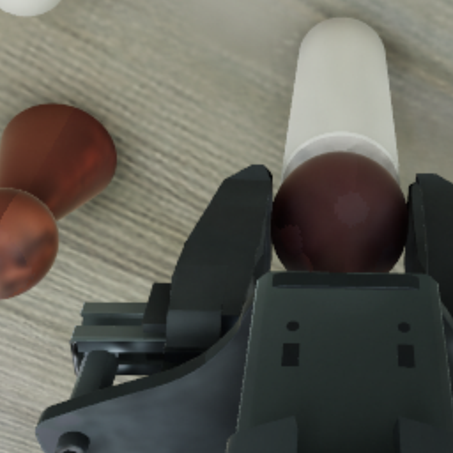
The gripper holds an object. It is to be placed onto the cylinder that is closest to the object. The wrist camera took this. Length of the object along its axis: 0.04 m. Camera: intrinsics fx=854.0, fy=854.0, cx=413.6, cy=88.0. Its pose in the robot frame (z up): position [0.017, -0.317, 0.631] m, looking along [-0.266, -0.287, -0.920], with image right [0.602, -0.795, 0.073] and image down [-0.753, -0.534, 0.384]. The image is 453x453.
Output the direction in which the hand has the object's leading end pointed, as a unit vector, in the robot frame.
[-0.02, -0.01, -1.00]
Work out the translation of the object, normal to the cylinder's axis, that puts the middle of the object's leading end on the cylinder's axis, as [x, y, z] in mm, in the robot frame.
[2.7, 1.8, 0.0]
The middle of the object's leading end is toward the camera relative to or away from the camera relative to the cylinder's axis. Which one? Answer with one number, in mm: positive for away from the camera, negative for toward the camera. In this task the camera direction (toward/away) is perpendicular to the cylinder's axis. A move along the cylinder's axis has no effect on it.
+3.3
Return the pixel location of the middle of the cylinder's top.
(340, 189)
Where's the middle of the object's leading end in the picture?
(340, 202)
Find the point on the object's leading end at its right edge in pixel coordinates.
(399, 202)
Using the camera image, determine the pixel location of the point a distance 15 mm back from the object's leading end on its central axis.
(339, 234)
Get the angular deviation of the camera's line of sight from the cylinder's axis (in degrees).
29.3 degrees
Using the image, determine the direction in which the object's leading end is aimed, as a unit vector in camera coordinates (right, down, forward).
[-0.07, -0.37, 0.93]
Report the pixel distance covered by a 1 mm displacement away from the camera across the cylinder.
3.6
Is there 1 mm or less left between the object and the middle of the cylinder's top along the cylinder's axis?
yes
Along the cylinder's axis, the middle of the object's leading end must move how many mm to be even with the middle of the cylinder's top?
0.8 mm
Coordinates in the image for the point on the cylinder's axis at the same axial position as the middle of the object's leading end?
(340, 190)
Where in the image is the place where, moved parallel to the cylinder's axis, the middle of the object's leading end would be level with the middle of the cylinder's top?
(340, 200)
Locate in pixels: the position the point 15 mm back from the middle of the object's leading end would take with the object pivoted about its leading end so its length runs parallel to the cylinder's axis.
(339, 235)
